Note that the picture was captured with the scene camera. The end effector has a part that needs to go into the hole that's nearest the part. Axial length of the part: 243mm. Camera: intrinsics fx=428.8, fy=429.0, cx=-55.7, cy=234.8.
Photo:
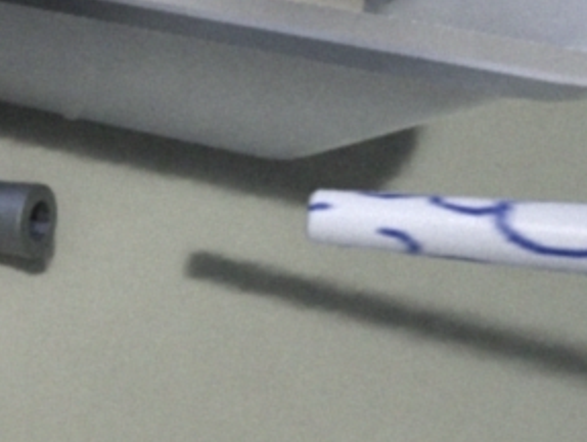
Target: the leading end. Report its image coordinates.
[306, 215]
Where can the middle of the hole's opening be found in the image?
[39, 221]
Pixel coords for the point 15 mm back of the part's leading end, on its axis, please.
[481, 230]
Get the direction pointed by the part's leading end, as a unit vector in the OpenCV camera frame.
[-0.75, -0.14, 0.65]
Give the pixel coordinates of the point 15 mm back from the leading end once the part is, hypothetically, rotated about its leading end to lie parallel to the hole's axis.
[482, 229]
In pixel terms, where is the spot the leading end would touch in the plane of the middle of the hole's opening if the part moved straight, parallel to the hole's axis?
[49, 195]
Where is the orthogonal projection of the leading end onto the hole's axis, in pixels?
[299, 254]
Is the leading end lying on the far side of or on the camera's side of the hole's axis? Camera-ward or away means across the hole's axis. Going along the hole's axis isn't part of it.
far side
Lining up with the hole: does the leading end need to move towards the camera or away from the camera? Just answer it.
towards
